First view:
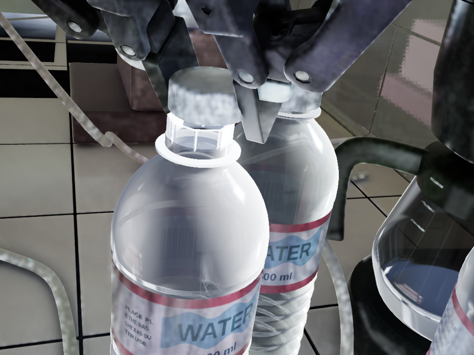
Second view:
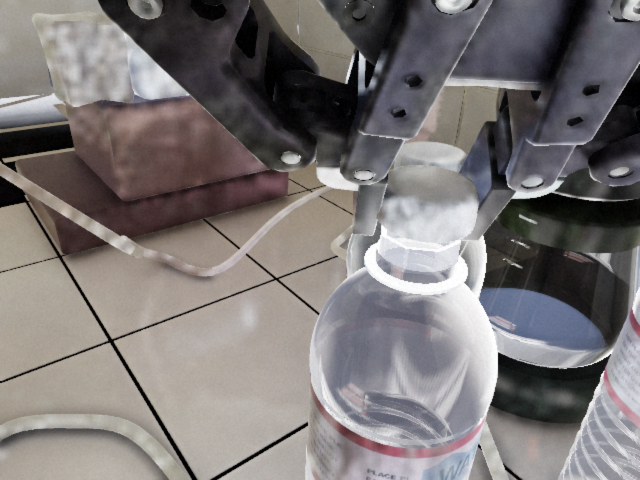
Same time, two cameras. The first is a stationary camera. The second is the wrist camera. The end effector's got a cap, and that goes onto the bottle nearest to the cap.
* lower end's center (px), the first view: (209, 108)
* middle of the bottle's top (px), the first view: (201, 118)
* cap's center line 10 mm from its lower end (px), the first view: (210, 82)
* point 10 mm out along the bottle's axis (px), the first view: (203, 92)
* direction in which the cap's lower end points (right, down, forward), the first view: [-0.10, 0.85, 0.51]
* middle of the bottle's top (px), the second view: (420, 231)
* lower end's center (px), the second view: (423, 217)
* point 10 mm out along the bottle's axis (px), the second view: (424, 201)
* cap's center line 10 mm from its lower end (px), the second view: (429, 187)
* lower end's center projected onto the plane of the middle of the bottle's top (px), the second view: (422, 226)
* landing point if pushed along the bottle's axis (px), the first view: (208, 116)

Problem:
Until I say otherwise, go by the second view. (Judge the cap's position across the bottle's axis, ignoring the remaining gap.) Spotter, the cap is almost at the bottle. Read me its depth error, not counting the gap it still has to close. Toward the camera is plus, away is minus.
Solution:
-4 mm

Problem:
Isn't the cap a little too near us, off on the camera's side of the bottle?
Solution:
No

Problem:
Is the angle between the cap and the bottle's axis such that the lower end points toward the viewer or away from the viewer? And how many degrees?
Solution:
away, 3.3°

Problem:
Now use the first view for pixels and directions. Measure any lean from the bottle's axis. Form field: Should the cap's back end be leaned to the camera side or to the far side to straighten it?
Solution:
The back end should be leaned 3.2° to the far side.

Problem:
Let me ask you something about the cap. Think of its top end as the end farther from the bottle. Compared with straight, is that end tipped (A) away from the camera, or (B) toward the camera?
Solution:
B
